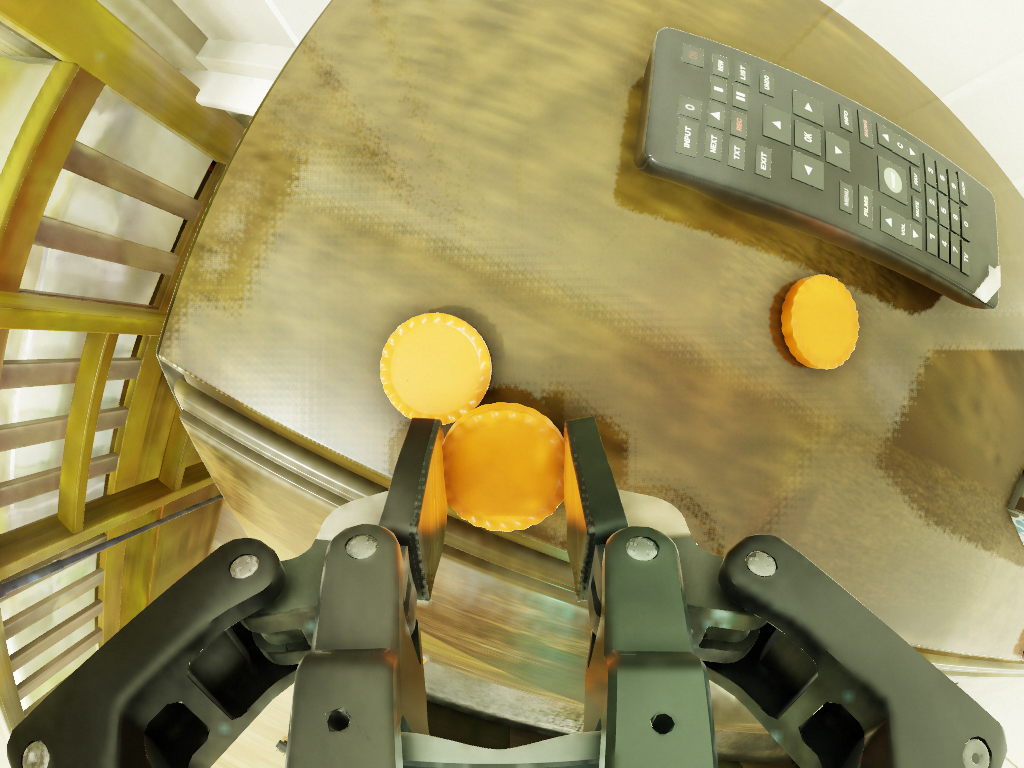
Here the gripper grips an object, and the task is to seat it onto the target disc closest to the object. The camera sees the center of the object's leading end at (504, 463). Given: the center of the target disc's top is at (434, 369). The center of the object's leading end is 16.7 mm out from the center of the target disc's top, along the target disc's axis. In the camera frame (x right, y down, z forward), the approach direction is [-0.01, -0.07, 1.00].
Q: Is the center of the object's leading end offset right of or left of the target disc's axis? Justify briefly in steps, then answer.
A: Leading end at (504, 463), target disc at (434, 369)
Gap along the axis ≈ 16.7 mm
Pushed straight on, it lands at (504, 449)
Its miss has a component of 70.2 px right
Scale that way ≈ 3.55 px/mm
Offset = 70.2 / 3.55 = 19.8 mm
Answer: Right
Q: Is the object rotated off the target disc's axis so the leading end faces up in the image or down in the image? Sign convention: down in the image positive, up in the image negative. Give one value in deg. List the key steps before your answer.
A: Leading end at (504, 463)
10 mm back along its center line: (503, 481)
If it were straight, that would be at (503, 473)
The difference has a component of 7.4 px down in the image
At about 4.22 px/mm, that's 7.4 / 4.22 = 1.8 mm
Its back end leans asin(1.8 / 10) = 10° that way, so its leading end points up in the image
Answer: -10
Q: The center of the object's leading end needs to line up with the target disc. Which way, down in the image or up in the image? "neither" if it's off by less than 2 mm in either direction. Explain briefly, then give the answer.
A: Leading end at (504, 463), target disc at (434, 369)
Gap along the axis ≈ 16.7 mm
Pushed straight on, it lands at (504, 449)
Its miss has a component of 80.1 px down in the image
Scale that way ≈ 3.54 px/mm
Offset = 80.1 / 3.54 = 22.6 mm
Answer: Up
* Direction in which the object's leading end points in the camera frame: [0.00, -0.24, 0.97]
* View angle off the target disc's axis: 10 degrees
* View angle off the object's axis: 24 degrees
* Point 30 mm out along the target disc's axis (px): (411, 374)
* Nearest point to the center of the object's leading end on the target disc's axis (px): (423, 371)
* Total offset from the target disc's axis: 30.1 mm
